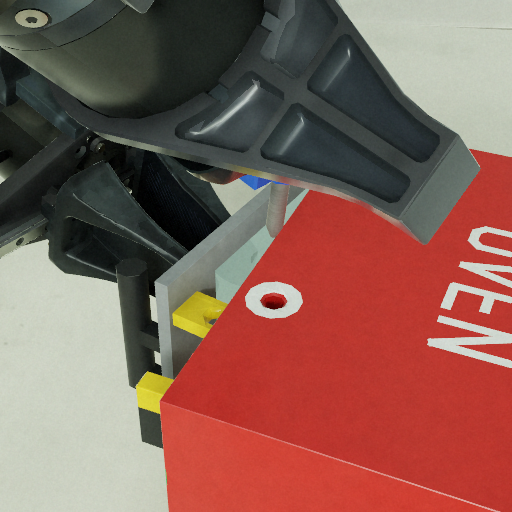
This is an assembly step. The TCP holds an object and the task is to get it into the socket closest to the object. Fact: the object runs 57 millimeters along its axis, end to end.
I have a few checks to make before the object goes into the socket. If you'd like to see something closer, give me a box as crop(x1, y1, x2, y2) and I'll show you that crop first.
crop(170, 170, 390, 390)
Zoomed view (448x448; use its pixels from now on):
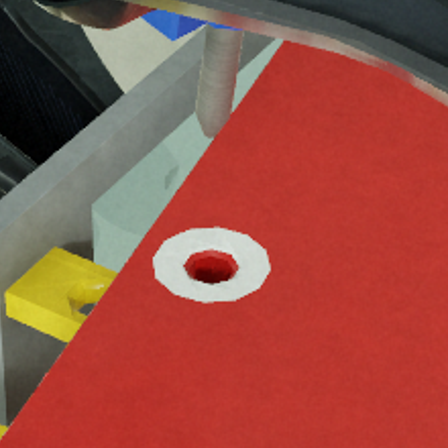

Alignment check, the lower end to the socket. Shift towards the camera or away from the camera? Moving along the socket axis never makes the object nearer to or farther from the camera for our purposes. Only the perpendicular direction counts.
Towards

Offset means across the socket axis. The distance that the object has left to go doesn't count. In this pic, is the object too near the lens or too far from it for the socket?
Too far

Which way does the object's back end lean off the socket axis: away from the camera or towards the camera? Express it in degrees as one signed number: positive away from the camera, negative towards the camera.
-7

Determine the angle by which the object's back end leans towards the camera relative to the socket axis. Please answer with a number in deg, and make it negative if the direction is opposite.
7

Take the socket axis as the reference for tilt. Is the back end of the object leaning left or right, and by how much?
Right, 5°

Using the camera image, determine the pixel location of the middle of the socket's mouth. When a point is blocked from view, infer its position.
[211, 264]

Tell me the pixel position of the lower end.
[209, 134]

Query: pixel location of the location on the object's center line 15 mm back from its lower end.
[219, 66]

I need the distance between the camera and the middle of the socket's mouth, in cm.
32.2 cm

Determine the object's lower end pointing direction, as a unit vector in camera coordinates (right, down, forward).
[-0.10, 0.72, 0.68]

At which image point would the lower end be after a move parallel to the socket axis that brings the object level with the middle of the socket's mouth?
[207, 248]

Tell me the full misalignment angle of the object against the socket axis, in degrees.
9
